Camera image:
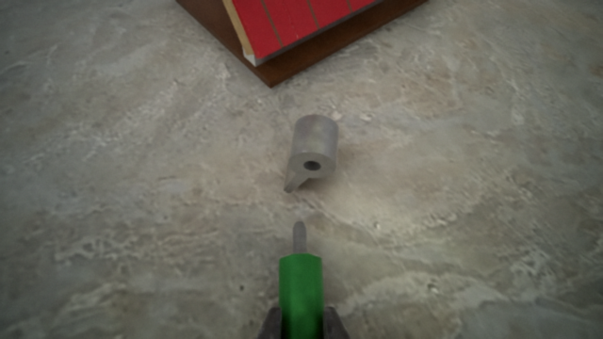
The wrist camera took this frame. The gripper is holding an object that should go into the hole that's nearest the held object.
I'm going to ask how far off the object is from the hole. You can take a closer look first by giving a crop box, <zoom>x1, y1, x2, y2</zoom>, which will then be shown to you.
<zoom>220, 140, 410, 330</zoom>
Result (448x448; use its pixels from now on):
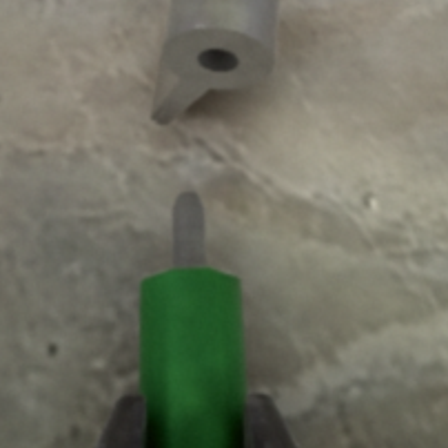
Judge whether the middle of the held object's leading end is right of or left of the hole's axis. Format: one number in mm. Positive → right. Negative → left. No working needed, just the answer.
-2.1
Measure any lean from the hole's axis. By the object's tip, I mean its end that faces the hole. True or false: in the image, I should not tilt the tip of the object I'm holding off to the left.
True
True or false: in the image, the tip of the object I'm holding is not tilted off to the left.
False
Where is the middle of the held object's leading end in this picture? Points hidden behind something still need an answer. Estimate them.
[187, 194]
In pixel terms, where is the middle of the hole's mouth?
[218, 60]
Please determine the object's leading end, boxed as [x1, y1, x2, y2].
[174, 189, 201, 199]
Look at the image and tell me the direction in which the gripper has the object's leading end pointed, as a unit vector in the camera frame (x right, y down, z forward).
[-0.03, -0.85, 0.53]
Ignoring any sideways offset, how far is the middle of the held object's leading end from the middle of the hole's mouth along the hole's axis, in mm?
24.3 mm
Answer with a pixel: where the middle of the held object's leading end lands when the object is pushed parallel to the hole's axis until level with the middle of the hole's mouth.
[205, 60]
